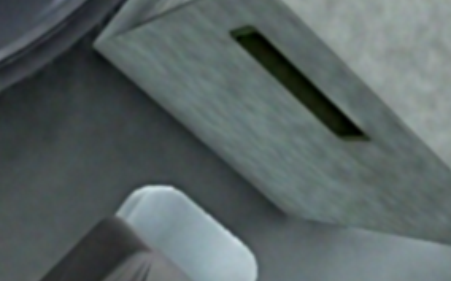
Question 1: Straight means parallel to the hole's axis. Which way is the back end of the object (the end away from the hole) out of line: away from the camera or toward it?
Toward it
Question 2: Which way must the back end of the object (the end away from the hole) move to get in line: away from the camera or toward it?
Away from the camera
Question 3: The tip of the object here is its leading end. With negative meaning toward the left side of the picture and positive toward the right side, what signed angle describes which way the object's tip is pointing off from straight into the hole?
-2°
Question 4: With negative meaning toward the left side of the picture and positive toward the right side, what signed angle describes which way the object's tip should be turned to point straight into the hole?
+2°
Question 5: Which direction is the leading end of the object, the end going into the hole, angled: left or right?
left
